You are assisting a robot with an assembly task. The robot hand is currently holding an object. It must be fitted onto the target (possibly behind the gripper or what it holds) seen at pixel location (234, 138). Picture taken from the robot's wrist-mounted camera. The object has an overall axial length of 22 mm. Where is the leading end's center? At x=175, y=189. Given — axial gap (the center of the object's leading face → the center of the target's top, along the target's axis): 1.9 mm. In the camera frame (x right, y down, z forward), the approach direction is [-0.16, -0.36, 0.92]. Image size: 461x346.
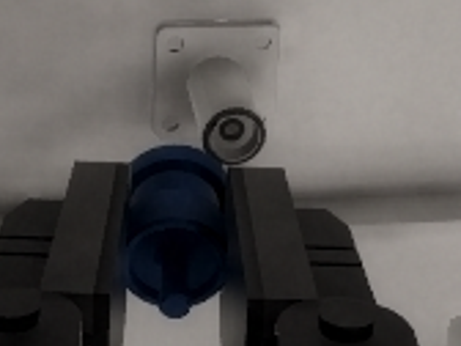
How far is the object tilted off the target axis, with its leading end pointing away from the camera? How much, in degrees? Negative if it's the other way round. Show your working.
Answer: Leading end at x=175, y=189
20 mm back along its center line: x=172, y=293
If it were straight, that would be at x=196, y=285
The difference has a component of 2.6 px away from the camera
At about 7.2 px/mm, that's 2.6 / 7.2 = 0.4 mm
Its tail end leans asin(0.4 / 20) = 1° that way, so its leading end points towards the camera
Final answer: -1
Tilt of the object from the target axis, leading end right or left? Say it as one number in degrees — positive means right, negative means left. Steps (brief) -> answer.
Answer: Leading end at x=175, y=189
20 mm back along its center line: x=172, y=293
If it were straight, that would be at x=196, y=285
The difference has a component of 25.4 px left
At about 8.82 px/mm, that's 25.4 / 8.82 = 2.9 mm
Its tail end leans asin(2.9 / 20) = 8° that way, so its leading end points right
Final answer: 8
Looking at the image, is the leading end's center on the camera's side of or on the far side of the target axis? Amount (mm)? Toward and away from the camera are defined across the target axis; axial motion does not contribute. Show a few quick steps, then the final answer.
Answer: Leading end at x=175, y=189, target at x=234, y=138
Gap along the axis ≈ 1.9 mm
Pushed straight on, it lands at x=173, y=181
Its miss has a component of 24.8 px away from the camera
Scale that way ≈ 6.61 px/mm
Offset = 24.8 / 6.61 = 3.8 mm
Final answer: Far side, 3.8 mm
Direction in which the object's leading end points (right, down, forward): [-0.02, -0.41, 0.91]
